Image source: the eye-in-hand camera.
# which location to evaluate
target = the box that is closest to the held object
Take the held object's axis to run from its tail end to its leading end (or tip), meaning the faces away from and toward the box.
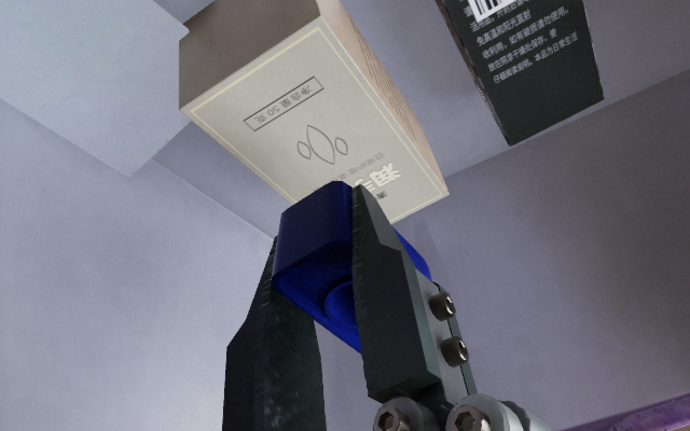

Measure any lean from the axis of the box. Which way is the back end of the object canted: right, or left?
It's canted left.
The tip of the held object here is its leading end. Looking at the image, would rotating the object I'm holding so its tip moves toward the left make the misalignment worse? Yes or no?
No
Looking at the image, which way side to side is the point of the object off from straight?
Right
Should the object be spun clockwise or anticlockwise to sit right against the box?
clockwise
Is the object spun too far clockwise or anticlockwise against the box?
anticlockwise
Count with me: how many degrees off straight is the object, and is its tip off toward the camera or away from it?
10 degrees, away from the camera.
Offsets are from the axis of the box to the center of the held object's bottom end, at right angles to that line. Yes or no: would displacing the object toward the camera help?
No
